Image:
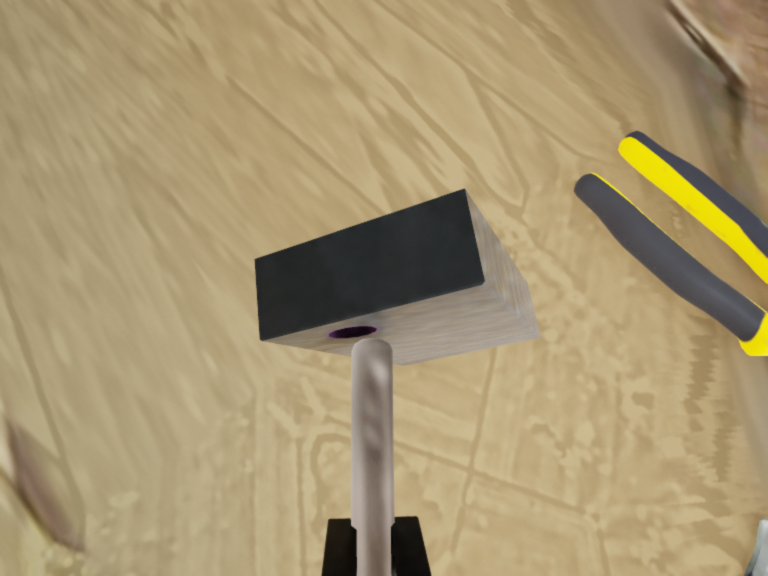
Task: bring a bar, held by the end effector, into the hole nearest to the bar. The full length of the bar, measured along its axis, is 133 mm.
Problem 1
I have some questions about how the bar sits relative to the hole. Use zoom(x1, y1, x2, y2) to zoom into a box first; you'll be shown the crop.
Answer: zoom(270, 300, 490, 520)
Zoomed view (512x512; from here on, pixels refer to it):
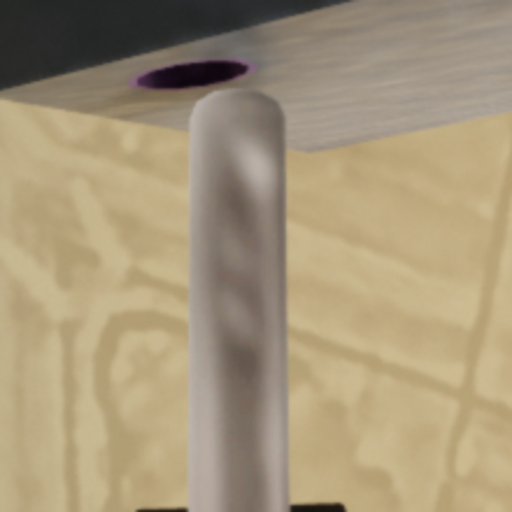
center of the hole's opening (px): [192, 75]
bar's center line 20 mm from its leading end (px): [238, 250]
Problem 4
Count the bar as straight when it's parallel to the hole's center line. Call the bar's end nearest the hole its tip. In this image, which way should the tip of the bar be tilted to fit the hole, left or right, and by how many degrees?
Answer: Left, 6.8 degrees
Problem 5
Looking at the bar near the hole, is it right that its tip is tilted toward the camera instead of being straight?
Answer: Yes
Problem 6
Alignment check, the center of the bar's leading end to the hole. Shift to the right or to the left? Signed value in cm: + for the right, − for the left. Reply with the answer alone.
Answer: -0.5
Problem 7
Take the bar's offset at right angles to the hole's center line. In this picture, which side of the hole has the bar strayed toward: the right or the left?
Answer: It has strayed toward the right.
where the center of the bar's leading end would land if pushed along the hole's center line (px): [234, 73]
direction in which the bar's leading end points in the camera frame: [-0.02, -0.98, 0.19]
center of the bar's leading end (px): [236, 87]
